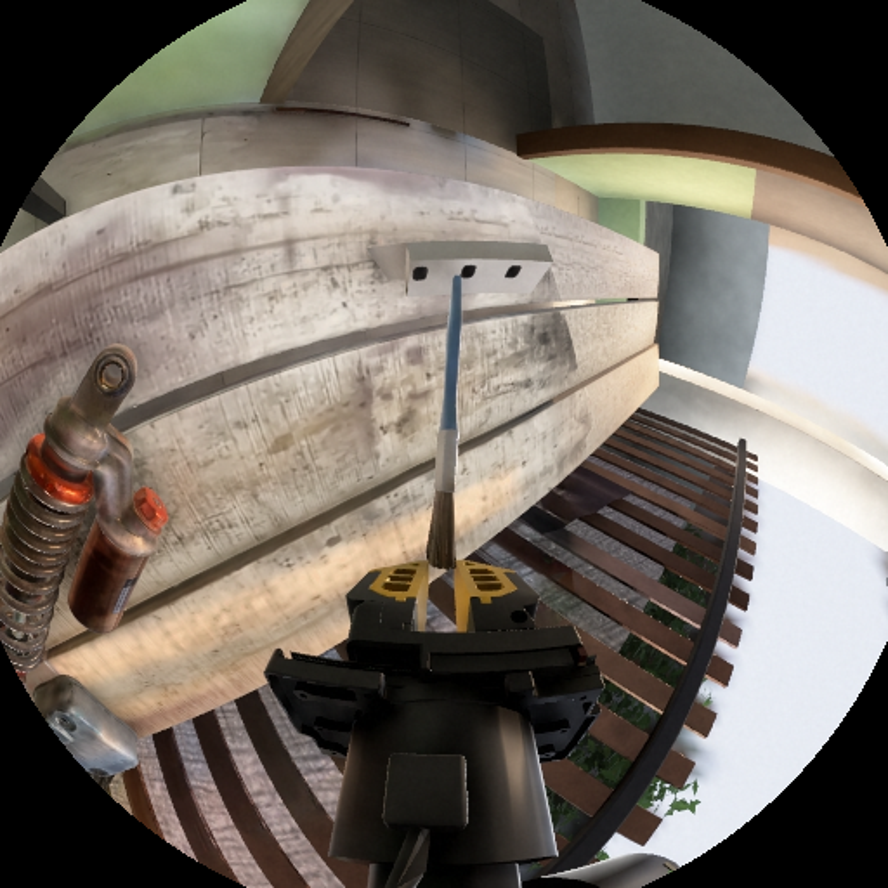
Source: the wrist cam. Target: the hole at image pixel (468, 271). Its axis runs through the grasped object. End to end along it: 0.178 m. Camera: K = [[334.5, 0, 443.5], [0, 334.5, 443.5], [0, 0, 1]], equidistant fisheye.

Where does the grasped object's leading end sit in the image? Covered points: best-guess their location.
(457, 275)

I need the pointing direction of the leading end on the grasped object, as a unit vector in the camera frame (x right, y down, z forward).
[0.06, -0.99, 0.10]

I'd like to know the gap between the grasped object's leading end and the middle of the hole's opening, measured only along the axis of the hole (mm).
10 mm

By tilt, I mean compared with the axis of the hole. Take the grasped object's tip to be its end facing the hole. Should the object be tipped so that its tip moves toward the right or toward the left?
Its tip should move toward the left.

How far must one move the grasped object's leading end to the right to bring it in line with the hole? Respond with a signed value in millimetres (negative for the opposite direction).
8

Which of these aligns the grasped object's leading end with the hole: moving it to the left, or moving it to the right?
right

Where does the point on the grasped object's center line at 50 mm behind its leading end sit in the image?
(453, 344)

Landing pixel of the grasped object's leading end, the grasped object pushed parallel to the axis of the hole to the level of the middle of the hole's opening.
(454, 263)

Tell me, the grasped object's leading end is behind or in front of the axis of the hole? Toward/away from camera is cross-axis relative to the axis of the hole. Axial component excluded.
in front

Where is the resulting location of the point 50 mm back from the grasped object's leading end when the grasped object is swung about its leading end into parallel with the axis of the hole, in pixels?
(471, 343)
